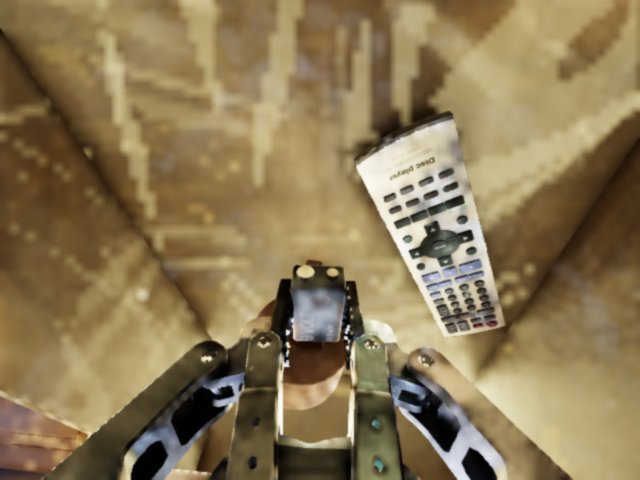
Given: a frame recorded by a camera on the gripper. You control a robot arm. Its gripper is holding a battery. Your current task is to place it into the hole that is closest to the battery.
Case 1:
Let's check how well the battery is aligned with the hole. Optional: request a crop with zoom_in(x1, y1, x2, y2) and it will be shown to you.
zoom_in(250, 250, 380, 380)
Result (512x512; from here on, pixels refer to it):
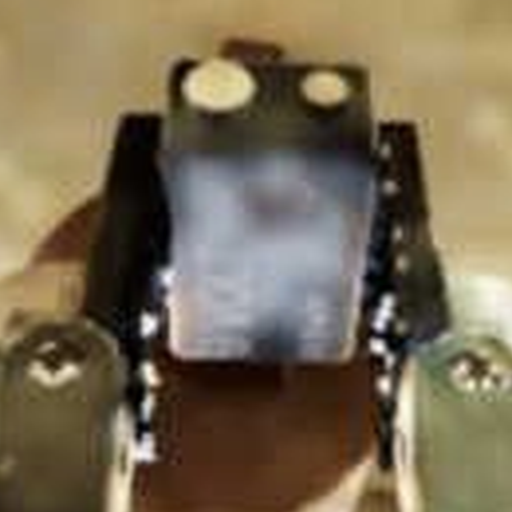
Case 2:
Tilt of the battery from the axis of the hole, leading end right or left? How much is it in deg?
Right, 5°
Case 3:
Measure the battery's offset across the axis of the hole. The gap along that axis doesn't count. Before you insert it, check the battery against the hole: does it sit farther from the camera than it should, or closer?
Closer
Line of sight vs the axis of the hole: 30°
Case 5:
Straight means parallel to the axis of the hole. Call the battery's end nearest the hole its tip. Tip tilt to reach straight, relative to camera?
2° away from the camera.
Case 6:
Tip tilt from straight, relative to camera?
2° toward the camera.
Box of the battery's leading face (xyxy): [170, 261, 350, 367]
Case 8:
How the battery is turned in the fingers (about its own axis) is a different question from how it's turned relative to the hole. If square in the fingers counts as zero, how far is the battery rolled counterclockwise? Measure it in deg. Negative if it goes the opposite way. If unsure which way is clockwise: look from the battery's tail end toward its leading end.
0
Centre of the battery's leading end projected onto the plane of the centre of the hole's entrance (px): [256, 341]
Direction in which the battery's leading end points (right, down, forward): [-0.03, 0.78, 0.63]
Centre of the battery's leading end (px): [262, 312]
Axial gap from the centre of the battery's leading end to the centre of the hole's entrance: 8.5 mm
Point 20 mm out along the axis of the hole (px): [218, 249]
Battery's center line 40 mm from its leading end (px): [269, 130]
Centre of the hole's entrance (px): [208, 322]
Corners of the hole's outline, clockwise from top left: [133, 256], [301, 282], [291, 393], [107, 364]
